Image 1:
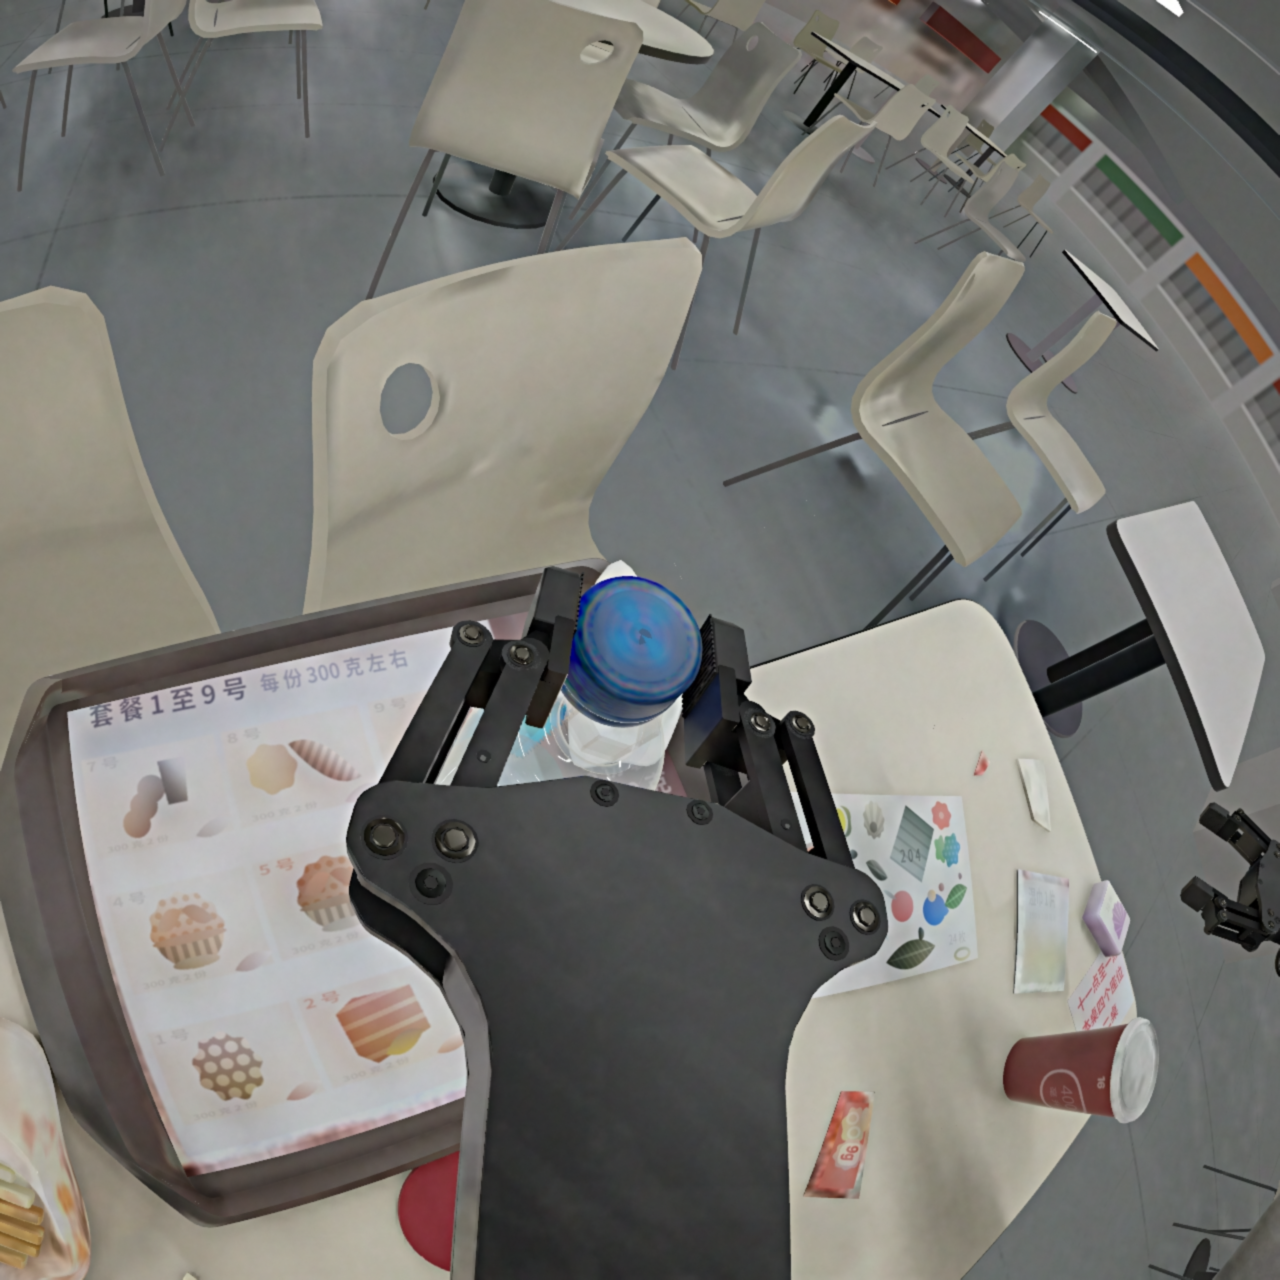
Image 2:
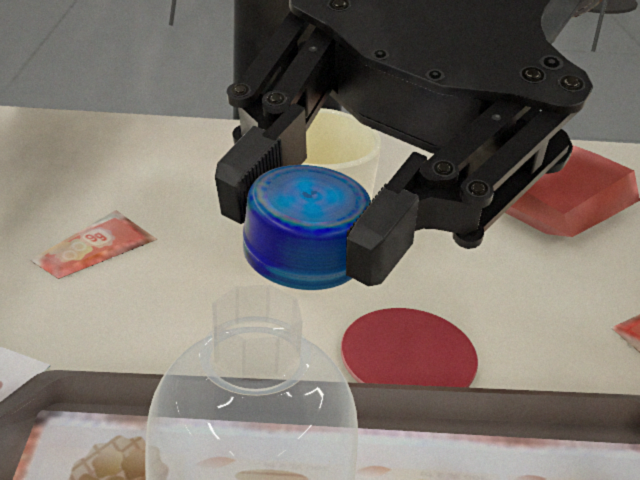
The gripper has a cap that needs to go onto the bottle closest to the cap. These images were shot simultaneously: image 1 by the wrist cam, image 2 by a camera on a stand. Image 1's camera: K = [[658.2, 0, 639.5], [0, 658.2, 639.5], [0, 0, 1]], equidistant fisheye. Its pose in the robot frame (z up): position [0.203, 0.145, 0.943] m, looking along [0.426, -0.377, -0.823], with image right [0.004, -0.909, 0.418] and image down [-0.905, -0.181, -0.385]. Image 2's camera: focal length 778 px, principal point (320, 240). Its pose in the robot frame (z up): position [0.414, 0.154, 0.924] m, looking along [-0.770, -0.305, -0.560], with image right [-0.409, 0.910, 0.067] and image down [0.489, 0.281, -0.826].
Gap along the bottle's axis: 25.3 mm
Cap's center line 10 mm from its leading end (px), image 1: (629, 648)
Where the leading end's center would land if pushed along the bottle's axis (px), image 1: (579, 698)
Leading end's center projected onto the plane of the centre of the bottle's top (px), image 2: (298, 326)
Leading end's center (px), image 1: (615, 665)
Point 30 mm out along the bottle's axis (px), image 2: (259, 222)
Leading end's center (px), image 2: (303, 251)
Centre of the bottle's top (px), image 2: (256, 312)
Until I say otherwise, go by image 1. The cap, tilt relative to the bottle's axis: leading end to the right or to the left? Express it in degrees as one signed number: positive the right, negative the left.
3.9
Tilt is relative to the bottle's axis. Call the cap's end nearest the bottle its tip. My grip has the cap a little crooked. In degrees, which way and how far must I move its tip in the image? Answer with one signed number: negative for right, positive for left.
3.9°
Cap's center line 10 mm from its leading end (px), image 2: (308, 219)
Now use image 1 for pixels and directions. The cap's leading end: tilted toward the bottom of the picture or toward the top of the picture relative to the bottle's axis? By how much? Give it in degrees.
1.4 degrees down
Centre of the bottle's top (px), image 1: (623, 704)
